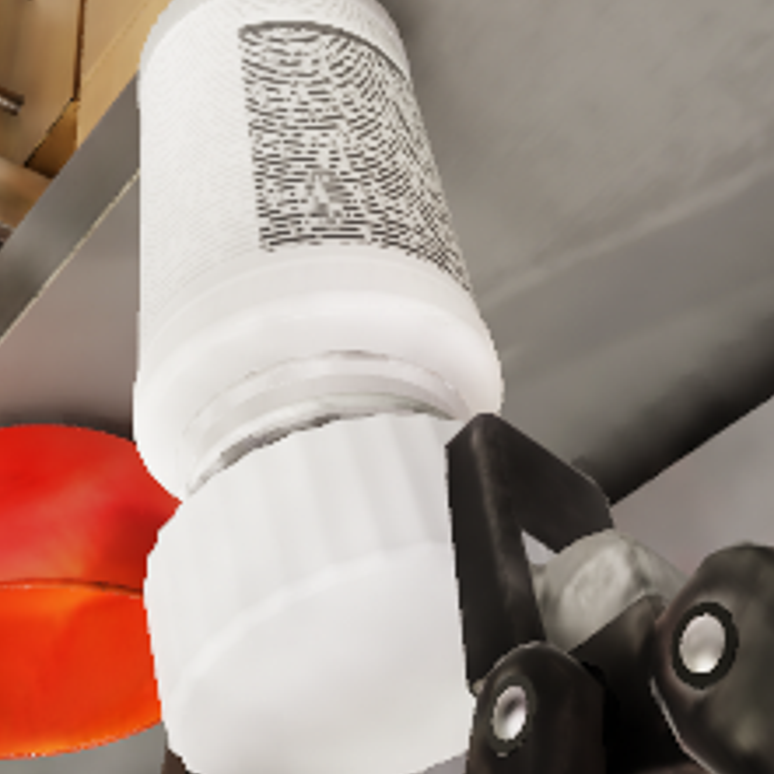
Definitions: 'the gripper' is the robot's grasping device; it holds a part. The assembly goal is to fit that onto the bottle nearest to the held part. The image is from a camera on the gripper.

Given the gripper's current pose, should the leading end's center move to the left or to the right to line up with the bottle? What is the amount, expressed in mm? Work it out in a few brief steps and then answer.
Leading end at (345, 551), bottle at (334, 510)
Gap along the axis ≈ 6.0 mm
Pushed straight on, it lands at (339, 511)
Its miss has a component of 4.2 px to the right
Scale that way ≈ 7.5 px/mm
Offset = 4.2 / 7.5 = 0.6 mm
So: 0.6 mm left
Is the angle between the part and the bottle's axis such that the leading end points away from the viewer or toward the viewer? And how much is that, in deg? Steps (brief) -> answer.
If it were straight, the part would be seen about 61° from end-on
It's seen about 56° from end-on
Its rear end leans 61 - 56 = 5° toward the viewer, so its leading end points away from the viewer
So: 5 degrees away
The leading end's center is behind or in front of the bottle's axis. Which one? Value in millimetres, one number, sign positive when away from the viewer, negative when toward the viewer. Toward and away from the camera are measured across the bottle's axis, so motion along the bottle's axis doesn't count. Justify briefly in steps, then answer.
Leading end at (345, 551), bottle at (334, 510)
Gap along the axis ≈ 6.0 mm
Pushed straight on, it lands at (339, 511)
Its miss has a component of 1.5 px away from the viewer
Scale that way ≈ 4.03 px/mm
Offset = 1.5 / 4.03 = 0.4 mm
So: 0.4
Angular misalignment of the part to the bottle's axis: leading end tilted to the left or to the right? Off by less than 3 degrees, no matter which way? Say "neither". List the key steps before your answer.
Leading end at (345, 551)
10 mm back along its center line: (364, 618)
If it were straight, that would be at (356, 624)
The difference has a component of 9.1 px to the right
At about 8.14 px/mm, that's 9.1 / 8.14 = 1.1 mm
Its rear end leans asin(1.1 / 10) = 6° that way, so its leading end points to the left
So: left
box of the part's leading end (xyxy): [143, 412, 530, 667]
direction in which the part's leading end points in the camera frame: [-0.27, -0.59, 0.76]
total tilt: 8 degrees
